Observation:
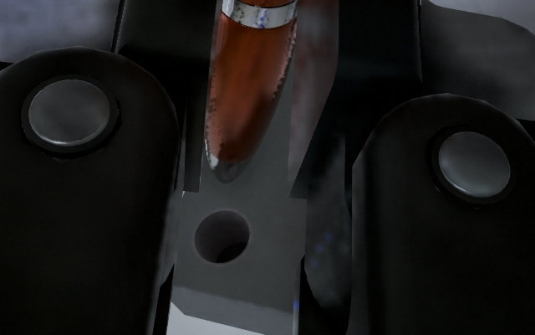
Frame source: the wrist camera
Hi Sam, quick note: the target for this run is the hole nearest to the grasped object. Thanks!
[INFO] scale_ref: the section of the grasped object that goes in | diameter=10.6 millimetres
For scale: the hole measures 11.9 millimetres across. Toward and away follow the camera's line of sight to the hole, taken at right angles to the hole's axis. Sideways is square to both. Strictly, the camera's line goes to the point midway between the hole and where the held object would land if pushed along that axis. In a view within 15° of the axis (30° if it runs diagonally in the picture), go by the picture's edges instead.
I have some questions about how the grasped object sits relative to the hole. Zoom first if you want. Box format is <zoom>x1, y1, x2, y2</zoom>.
<zoom>60, 10, 350, 300</zoom>
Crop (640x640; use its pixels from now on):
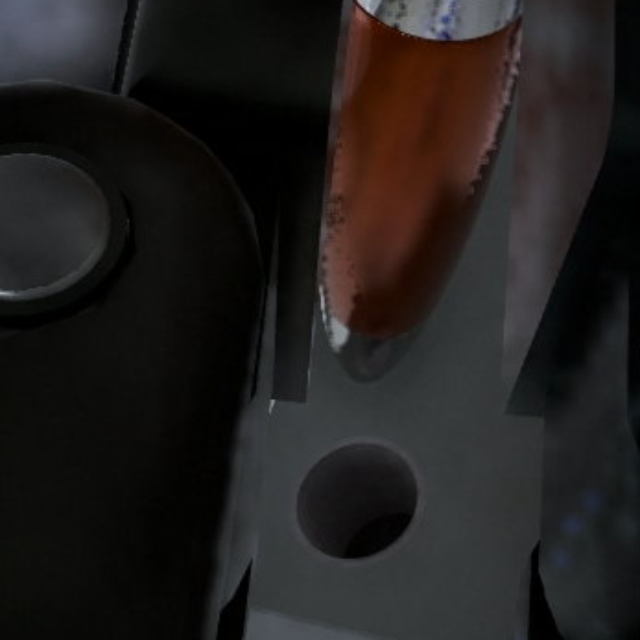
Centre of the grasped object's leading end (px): [364, 366]
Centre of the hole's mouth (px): [356, 499]
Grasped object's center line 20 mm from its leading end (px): [386, 254]
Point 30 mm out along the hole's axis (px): [261, 341]
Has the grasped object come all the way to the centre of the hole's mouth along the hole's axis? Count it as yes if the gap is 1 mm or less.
No
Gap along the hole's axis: 8.6 mm
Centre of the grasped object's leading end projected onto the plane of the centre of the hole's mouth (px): [385, 409]
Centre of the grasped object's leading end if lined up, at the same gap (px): [333, 461]
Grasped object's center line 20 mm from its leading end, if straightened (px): [305, 245]
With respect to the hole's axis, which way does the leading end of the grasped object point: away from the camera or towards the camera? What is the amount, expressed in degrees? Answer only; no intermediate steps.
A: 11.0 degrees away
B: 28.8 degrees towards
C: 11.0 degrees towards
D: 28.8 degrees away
A
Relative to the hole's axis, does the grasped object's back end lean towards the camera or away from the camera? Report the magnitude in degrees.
11.0 degrees towards
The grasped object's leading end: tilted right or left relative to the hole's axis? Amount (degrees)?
15.5 degrees left
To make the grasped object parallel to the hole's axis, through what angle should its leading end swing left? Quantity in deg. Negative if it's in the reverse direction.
-15.5
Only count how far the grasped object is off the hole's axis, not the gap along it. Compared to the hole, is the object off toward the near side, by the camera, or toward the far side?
Toward the far side, 7.2 mm.
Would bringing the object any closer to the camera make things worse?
No
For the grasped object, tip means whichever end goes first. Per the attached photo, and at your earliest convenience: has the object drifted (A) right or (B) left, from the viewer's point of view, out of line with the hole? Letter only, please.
A
